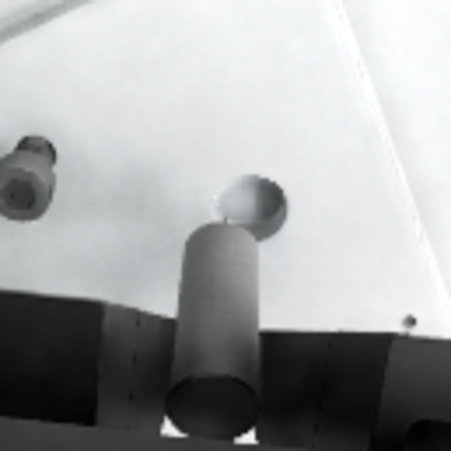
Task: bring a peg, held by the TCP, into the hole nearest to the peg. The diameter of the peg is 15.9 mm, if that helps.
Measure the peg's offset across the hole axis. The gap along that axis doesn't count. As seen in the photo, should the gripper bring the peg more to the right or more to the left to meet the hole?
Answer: It should bring it more to the right.
